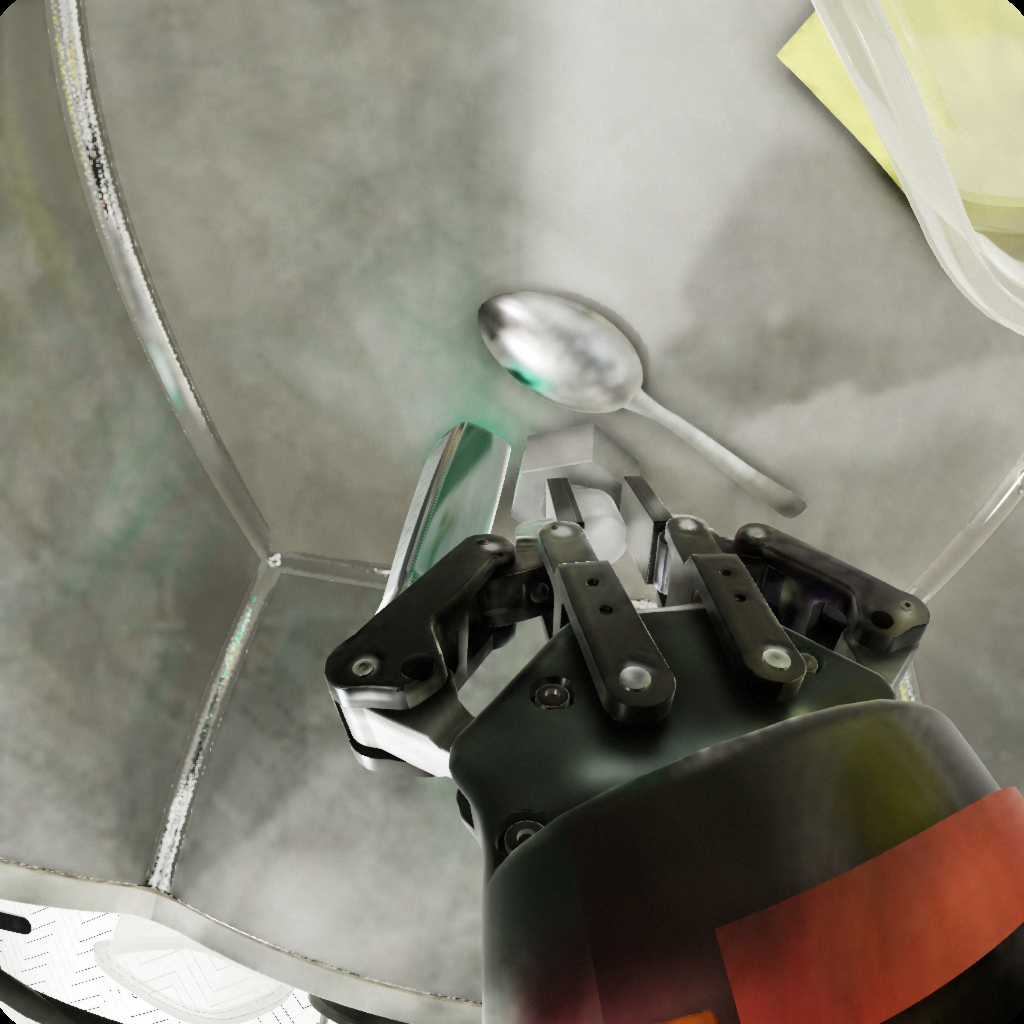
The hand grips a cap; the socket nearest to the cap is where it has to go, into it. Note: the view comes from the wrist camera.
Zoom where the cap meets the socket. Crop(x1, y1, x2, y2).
crop(510, 460, 670, 620)
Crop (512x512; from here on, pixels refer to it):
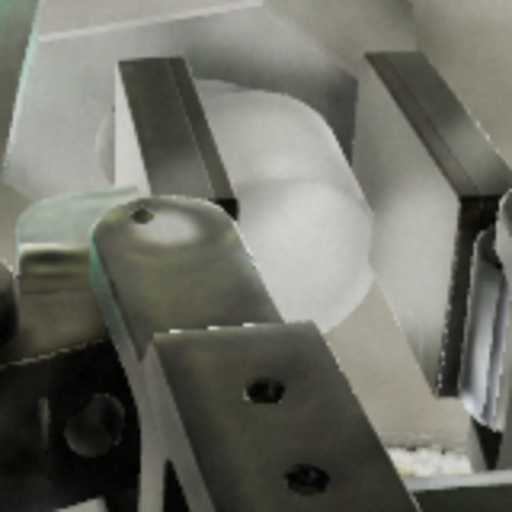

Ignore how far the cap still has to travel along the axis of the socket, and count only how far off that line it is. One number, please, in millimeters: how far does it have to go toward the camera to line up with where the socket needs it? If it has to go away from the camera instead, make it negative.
-1.4 mm

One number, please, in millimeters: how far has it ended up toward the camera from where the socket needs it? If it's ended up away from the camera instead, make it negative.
+1.4 mm

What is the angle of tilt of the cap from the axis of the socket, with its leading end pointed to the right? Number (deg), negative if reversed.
-14.0

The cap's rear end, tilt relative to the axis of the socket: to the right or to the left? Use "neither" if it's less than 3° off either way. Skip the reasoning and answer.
right

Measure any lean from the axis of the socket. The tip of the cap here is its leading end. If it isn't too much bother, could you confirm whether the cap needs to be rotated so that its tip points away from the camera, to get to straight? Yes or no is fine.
No

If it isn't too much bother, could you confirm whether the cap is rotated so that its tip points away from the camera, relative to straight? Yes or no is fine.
Yes

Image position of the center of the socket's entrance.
(203, 155)

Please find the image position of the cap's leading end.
(242, 178)

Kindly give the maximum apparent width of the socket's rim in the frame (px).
217 px

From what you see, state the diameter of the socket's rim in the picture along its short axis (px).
143 px

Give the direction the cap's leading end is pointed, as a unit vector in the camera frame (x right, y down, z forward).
[-0.09, -0.53, 0.85]

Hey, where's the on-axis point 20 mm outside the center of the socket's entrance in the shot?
(192, 291)

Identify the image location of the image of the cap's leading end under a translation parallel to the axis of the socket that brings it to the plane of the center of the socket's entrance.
(244, 150)

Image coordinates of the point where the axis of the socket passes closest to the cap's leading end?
(201, 183)
